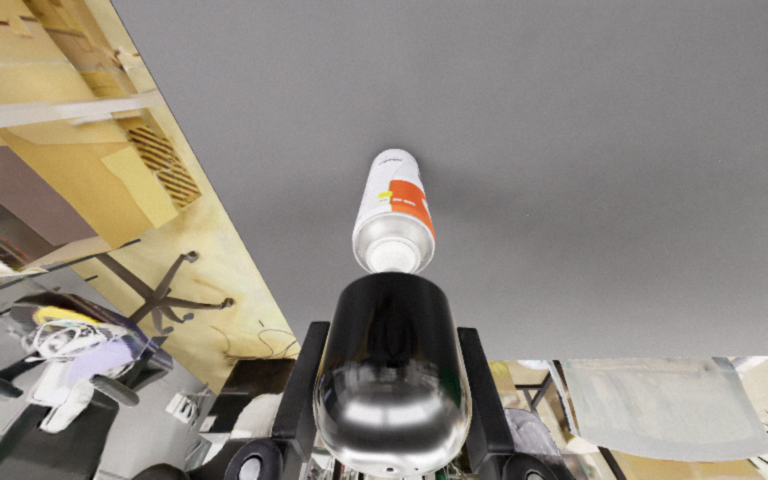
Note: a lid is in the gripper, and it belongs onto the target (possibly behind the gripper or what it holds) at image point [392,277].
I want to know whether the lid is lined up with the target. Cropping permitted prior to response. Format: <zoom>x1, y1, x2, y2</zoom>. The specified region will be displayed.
<zoom>240, 160, 520, 440</zoom>
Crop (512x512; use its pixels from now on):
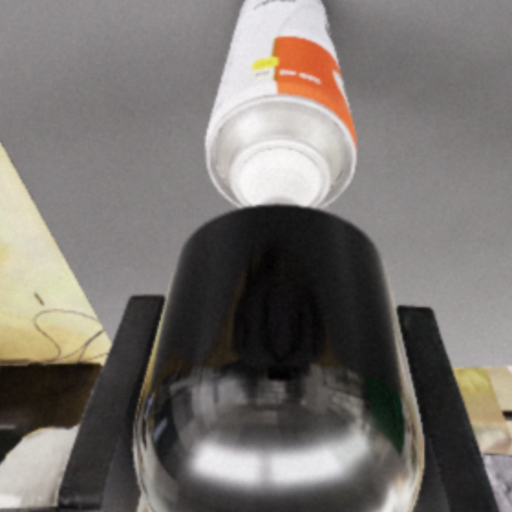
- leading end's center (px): (279, 280)
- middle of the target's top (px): (279, 214)
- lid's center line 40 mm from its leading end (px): (275, 469)
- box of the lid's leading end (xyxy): [175, 203, 386, 338]
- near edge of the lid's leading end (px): (280, 202)
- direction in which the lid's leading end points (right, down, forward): [0.05, -0.57, 0.82]
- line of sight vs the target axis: 44°
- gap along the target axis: 0.021 m
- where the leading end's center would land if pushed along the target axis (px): (280, 221)
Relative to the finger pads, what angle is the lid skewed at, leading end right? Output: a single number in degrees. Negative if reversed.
0
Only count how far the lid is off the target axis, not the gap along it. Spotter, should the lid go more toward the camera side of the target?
Yes
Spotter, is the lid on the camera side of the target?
No
